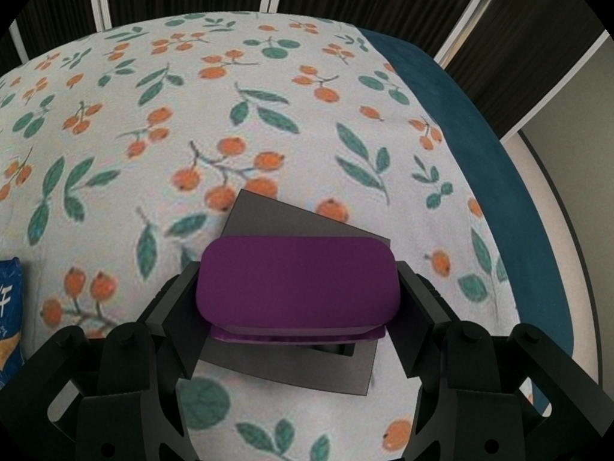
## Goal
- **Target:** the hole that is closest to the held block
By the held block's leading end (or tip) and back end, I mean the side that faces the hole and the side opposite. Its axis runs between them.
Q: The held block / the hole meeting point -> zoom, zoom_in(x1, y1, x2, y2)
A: zoom_in(130, 140, 420, 430)
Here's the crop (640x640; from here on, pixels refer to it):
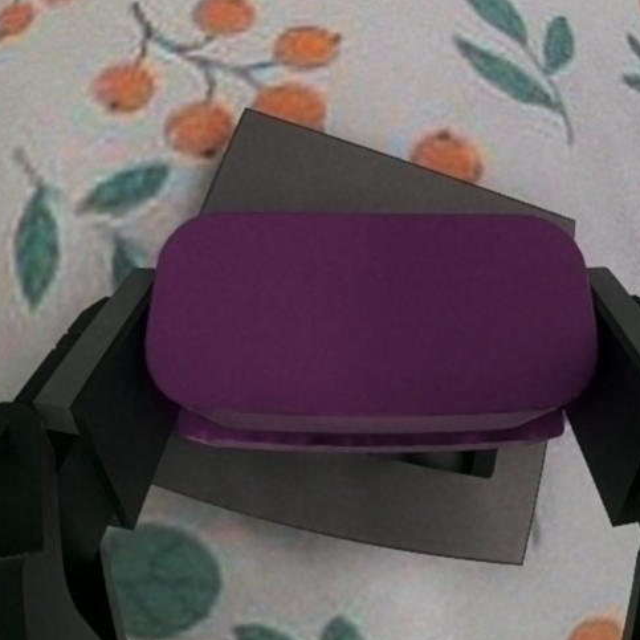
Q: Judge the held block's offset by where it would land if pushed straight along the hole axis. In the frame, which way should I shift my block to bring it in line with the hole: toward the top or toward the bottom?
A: top
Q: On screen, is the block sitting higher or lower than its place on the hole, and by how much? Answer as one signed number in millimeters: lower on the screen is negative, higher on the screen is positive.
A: -0.9 mm
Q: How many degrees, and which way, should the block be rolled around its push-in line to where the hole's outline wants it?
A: 14° clockwise.
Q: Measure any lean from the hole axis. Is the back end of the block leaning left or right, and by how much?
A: Left, 12°
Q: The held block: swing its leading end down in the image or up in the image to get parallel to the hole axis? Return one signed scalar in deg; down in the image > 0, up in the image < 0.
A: -5
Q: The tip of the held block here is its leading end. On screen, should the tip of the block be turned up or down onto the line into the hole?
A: up
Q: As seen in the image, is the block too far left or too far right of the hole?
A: Too far left
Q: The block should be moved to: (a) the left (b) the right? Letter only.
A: b
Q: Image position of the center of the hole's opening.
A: (369, 373)
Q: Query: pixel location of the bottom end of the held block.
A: (370, 372)
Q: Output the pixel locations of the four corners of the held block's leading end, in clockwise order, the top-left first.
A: (220, 293), (520, 294), (533, 445), (207, 445)
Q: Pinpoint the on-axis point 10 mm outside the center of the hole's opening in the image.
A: (380, 368)
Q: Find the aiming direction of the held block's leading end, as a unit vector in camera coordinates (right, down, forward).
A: [-0.04, 0.49, 0.87]
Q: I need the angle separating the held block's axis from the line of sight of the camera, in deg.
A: 11°
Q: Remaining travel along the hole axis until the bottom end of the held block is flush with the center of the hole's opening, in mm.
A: Hard to tell when looking along the axis: probably 4 to 17 mm. A look from the side would settle it.
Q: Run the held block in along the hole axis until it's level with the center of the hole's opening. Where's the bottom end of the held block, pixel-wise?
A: (360, 377)
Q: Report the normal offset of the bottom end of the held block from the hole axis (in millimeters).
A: 2.2 mm
